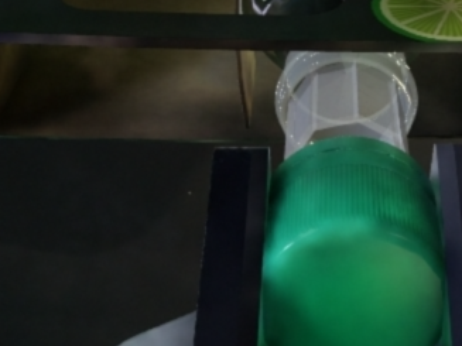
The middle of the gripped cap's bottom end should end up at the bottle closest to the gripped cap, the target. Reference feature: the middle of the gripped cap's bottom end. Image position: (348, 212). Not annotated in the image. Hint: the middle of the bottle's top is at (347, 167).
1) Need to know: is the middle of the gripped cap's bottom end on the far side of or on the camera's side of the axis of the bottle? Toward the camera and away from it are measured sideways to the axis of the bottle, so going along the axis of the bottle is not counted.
Camera's side

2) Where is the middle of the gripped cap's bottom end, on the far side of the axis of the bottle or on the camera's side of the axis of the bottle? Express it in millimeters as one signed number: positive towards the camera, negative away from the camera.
8

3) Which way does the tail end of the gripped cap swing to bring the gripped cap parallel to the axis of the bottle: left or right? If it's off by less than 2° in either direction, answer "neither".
neither

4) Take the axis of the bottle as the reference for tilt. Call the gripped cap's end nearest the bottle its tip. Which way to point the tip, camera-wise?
Toward the camera.

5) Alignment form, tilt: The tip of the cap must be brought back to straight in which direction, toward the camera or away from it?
The tip must be brought back 4° toward the camera.

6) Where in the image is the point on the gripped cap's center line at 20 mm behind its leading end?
(354, 305)

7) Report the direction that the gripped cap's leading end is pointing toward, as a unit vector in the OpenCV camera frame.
[-0.04, -0.39, 0.92]

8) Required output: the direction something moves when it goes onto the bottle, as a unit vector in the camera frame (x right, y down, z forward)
[-0.02, -0.46, 0.89]

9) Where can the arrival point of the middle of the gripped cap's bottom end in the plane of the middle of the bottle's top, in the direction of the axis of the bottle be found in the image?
(346, 128)

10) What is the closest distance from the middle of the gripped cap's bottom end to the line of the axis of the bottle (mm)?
8 mm
